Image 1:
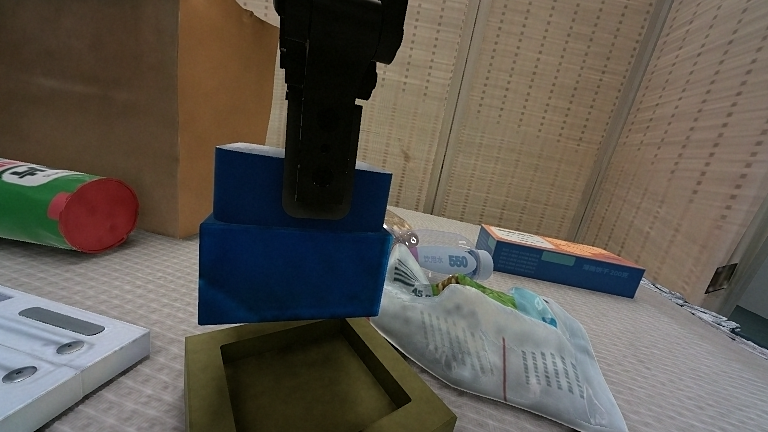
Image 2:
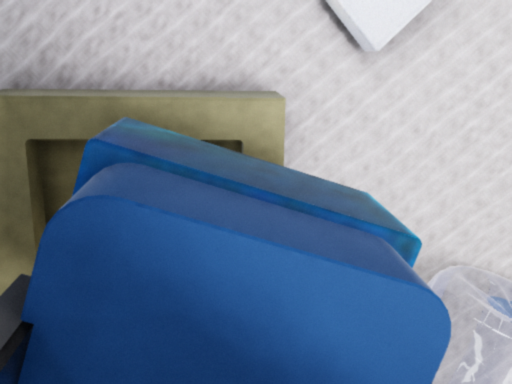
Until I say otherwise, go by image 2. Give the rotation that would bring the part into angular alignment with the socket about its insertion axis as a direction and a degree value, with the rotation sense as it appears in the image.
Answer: anticlockwise 18 deg

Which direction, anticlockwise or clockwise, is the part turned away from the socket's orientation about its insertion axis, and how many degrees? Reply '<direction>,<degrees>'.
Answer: clockwise,18

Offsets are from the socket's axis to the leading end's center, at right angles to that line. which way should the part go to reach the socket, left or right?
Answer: left

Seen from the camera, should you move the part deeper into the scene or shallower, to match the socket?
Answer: Deeper

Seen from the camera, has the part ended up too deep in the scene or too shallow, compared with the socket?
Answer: Too shallow
